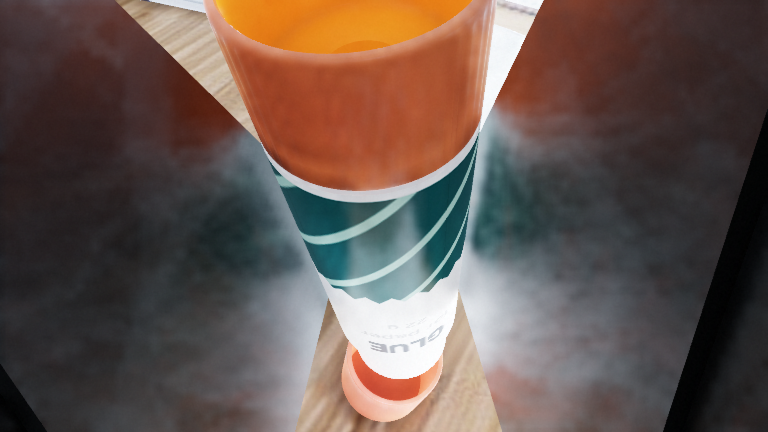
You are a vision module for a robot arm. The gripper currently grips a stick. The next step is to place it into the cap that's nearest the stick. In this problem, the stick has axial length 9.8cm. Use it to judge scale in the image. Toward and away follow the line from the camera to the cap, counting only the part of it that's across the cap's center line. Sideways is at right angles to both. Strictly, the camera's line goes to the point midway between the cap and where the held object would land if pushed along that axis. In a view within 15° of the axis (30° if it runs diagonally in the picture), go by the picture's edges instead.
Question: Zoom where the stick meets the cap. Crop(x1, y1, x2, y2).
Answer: crop(310, 62, 680, 432)
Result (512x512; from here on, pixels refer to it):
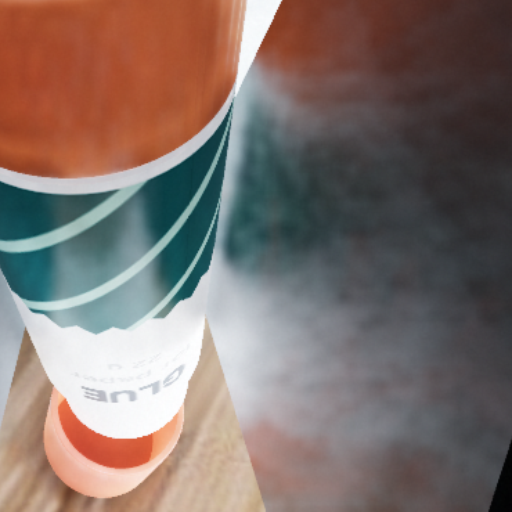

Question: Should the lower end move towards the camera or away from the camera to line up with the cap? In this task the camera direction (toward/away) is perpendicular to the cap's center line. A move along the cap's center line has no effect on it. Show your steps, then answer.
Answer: Lower end at (125, 374), cap at (118, 404)
Gap along the axis ≈ 10.0 mm
Pushed straight in, it lands at (116, 391)
Its miss has a component of 10.7 px away from the camera
Scale that way ≈ 4.86 px/mm
Offset = 10.7 / 4.86 = 2.2 mm
=> Towards

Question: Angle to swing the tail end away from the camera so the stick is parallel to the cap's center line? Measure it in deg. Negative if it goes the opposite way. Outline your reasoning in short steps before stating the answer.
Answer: Lower end at (125, 374)
50 mm back along its center line: (106, 239)
If it were straight, that would be at (194, 238)
The difference has a component of 36.5 px towards the camera
At about 6.75 px/mm, that's 36.5 / 6.75 = 5.4 mm
Its tail end leans asin(5.4 / 50) = 6° that way, so its lower end points away from the camera
=> +6

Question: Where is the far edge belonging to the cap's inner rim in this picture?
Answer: (144, 354)

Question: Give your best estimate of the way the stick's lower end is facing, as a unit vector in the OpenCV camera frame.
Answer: [0.08, 0.54, 0.84]

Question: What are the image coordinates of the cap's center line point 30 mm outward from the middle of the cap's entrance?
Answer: (149, 348)
